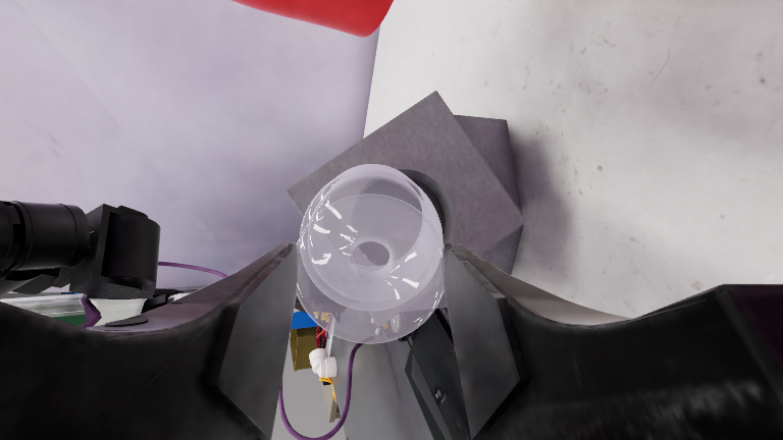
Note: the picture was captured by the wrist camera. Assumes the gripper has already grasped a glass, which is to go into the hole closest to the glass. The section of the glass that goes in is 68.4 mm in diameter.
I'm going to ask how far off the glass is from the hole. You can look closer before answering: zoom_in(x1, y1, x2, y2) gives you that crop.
zoom_in(280, 50, 610, 380)
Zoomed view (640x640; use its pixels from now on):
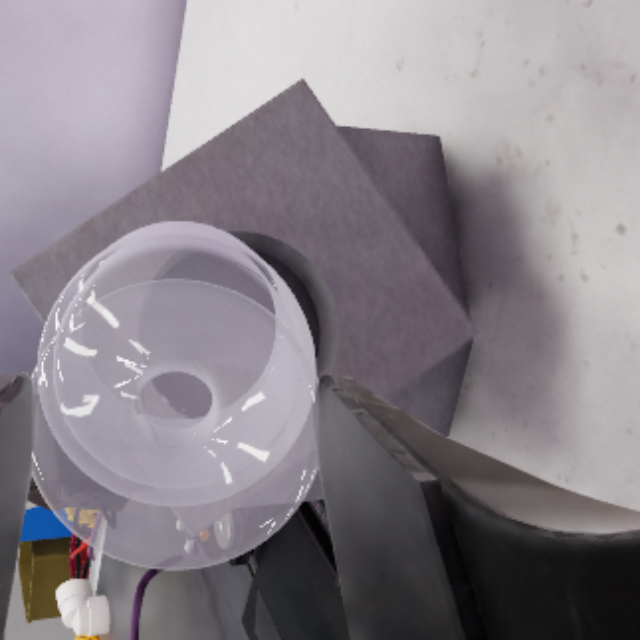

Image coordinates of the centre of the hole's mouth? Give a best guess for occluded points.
[239, 331]

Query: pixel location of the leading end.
[179, 325]

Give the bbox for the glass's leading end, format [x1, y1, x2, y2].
[74, 221, 282, 425]

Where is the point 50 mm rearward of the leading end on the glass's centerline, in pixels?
[178, 358]

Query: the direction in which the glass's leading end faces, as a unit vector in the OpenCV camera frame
[-0.04, -0.18, 0.98]

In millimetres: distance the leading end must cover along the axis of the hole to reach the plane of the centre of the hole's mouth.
Hard to tell from nearly end-on: roughly 1 to 31 mm. A side view would help.

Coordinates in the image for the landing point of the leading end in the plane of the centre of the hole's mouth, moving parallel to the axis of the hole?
[177, 329]

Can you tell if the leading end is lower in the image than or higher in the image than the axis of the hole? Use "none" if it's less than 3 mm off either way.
none

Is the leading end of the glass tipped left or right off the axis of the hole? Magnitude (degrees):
Right, 2°

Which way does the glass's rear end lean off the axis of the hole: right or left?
Left

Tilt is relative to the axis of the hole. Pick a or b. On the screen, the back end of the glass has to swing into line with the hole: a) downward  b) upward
b

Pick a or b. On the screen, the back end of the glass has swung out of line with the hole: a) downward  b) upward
a

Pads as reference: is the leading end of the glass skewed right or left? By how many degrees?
0°
